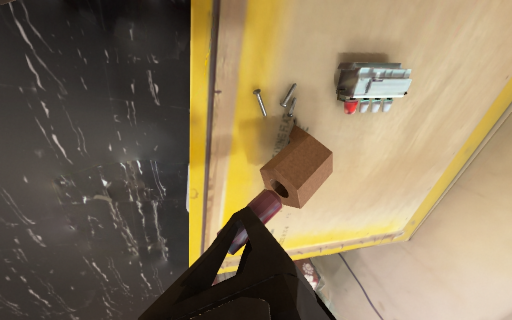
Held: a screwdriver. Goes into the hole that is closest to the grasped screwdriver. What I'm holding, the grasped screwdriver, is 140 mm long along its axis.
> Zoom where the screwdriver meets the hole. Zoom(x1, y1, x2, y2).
zoom(210, 150, 310, 250)
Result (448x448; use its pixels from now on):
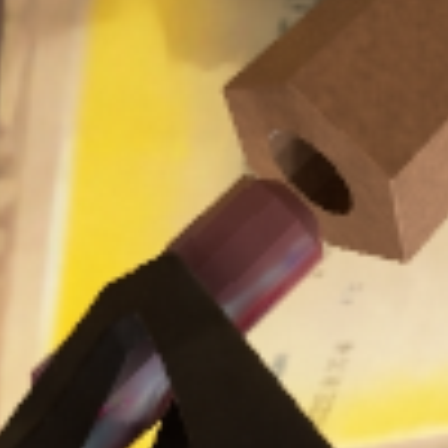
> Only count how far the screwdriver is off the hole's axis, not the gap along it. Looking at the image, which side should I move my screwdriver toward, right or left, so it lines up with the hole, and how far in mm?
Left, 2.5 mm
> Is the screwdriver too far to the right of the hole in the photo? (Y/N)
Y
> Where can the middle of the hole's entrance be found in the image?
(309, 173)
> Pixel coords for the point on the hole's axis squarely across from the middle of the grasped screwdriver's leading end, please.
(277, 205)
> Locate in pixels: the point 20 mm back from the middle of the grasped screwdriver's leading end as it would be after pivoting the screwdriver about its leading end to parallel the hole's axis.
(220, 281)
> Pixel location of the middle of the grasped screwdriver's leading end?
(296, 204)
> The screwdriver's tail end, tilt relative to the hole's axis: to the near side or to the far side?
far side
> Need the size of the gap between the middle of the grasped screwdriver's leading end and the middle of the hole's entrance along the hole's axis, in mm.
9.4
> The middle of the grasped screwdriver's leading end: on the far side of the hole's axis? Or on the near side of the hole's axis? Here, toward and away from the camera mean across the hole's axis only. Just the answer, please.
near side
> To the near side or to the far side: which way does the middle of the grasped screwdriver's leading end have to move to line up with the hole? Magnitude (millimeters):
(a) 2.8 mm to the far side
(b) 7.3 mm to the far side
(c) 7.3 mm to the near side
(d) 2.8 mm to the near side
b
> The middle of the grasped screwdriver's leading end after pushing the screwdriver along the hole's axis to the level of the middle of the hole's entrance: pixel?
(329, 171)
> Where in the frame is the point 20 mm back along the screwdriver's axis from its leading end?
(216, 280)
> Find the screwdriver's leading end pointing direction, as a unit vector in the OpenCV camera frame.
[0.74, -0.61, 0.28]
